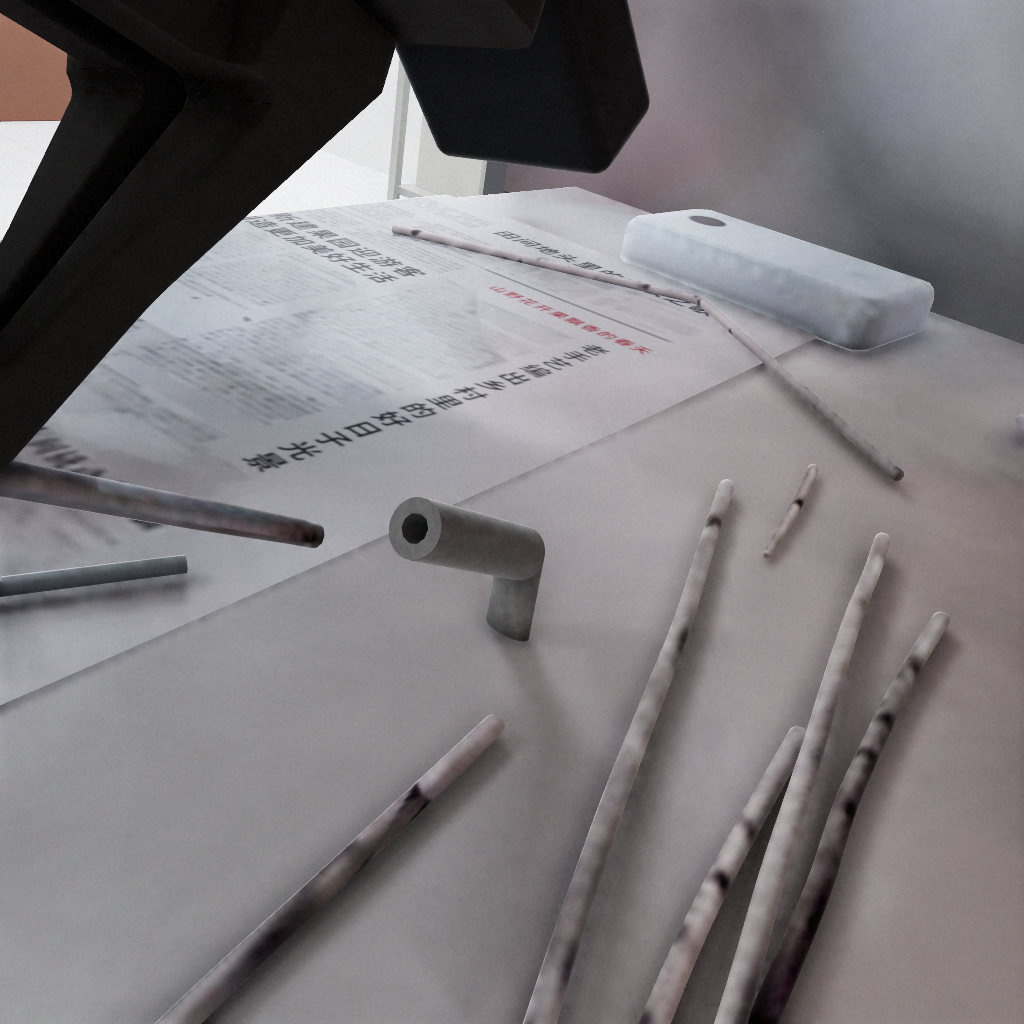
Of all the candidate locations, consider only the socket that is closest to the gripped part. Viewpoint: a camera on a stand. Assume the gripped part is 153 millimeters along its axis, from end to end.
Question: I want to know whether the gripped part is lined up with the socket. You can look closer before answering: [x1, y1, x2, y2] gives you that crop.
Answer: [190, 410, 520, 740]
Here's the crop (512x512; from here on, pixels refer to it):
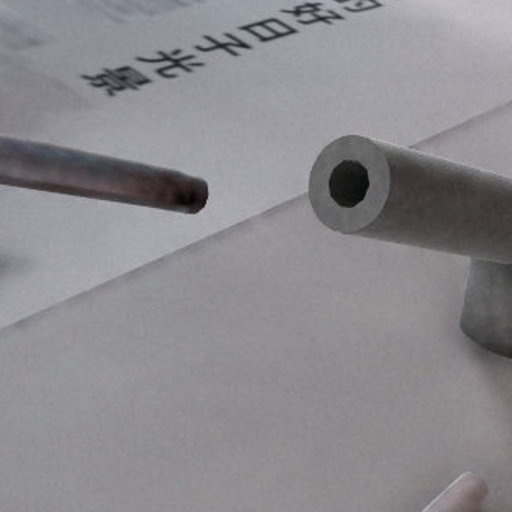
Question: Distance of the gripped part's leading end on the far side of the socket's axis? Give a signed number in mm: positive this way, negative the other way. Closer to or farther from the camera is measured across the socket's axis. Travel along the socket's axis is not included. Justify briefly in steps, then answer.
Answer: Leading end at (193, 194), socket at (348, 183)
Gap along the axis ≈ 25.2 mm
Pushed straight in, it lands at (319, 218)
Its miss has a component of 21.1 px to the far side
Scale that way ≈ 6.3 px/mm
Offset = 21.1 / 6.3 = 3.3 mm
Answer: 3.3
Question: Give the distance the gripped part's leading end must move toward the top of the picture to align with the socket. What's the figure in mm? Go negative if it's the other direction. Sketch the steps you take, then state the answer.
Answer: Leading end at (193, 194), socket at (348, 183)
Gap along the axis ≈ 25.2 mm
Pushed straight in, it lands at (319, 218)
Its miss has a component of 40.7 px toward the bottom of the picture
Scale that way ≈ 7.73 px/mm
Offset = 40.7 / 7.73 = 5.3 mm
Answer: 5.3
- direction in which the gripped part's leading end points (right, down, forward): [0.48, 0.14, 0.87]
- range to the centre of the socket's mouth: 21.2 cm
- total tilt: 1°
